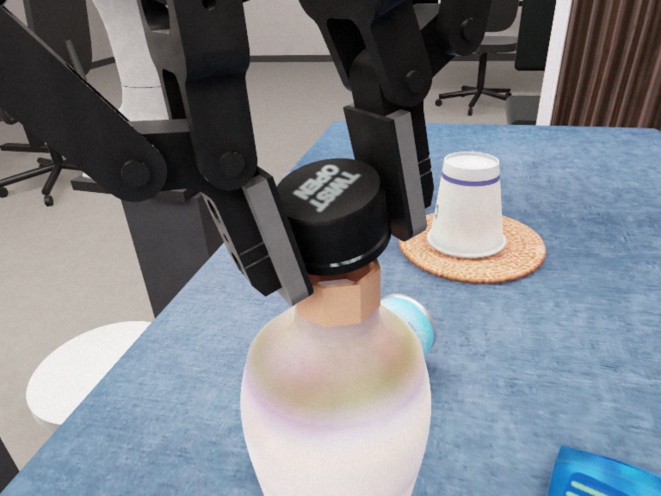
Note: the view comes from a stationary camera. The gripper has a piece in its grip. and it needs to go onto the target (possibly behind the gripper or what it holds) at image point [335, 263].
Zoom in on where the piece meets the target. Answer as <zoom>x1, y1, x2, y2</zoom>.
<zoom>250, 120, 450, 320</zoom>
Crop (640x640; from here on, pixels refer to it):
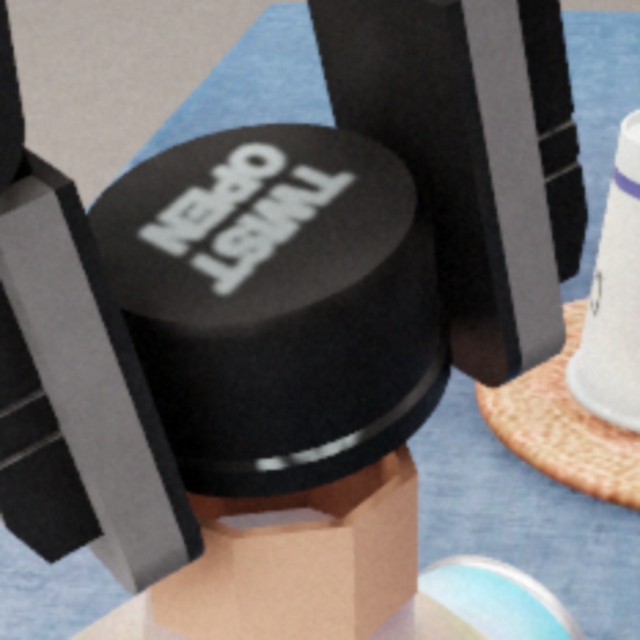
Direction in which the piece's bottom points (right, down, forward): [0.17, 0.74, 0.65]
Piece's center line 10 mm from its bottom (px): [253, 283]
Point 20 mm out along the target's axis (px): [264, 263]
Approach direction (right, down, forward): [0.05, 0.87, 0.50]
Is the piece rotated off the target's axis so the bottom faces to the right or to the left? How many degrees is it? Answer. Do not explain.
7 degrees right
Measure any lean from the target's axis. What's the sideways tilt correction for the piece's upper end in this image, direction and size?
Right, 7°
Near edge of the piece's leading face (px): [283, 495]
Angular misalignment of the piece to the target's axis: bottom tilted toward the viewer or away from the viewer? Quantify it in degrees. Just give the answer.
11 degrees away
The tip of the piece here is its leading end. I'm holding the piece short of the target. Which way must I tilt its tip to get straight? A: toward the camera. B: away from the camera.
A
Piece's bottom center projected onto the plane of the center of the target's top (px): [276, 457]
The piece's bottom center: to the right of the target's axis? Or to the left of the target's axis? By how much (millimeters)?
0.2 mm right
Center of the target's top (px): [274, 457]
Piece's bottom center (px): [272, 370]
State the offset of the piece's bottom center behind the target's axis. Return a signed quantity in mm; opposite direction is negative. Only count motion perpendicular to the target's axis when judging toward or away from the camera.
0.0
